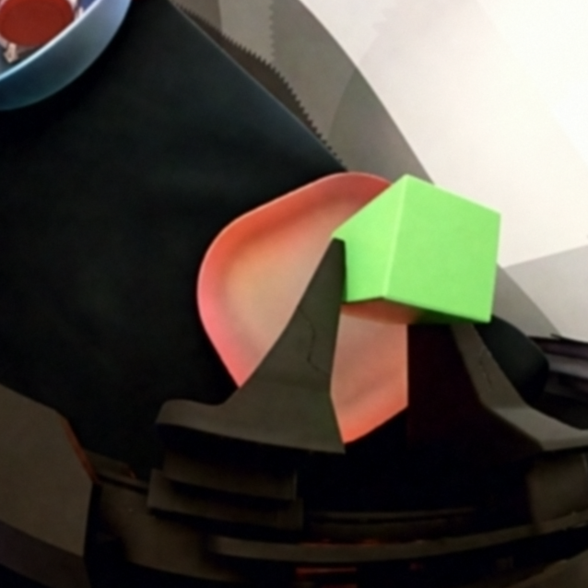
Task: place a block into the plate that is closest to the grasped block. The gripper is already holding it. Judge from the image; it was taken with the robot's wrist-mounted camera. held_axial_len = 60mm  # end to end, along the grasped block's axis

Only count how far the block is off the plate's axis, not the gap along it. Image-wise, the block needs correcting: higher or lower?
Lower

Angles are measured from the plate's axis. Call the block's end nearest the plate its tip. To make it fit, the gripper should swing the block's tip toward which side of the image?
Right

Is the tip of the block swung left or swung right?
It's swung left.

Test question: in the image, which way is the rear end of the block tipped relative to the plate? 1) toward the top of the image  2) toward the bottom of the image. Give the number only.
1

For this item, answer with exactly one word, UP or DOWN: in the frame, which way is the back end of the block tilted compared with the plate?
UP

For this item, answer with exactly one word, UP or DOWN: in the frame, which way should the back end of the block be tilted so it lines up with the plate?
DOWN

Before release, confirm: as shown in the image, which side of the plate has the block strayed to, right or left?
Left

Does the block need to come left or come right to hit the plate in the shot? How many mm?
Right, 8.6 mm
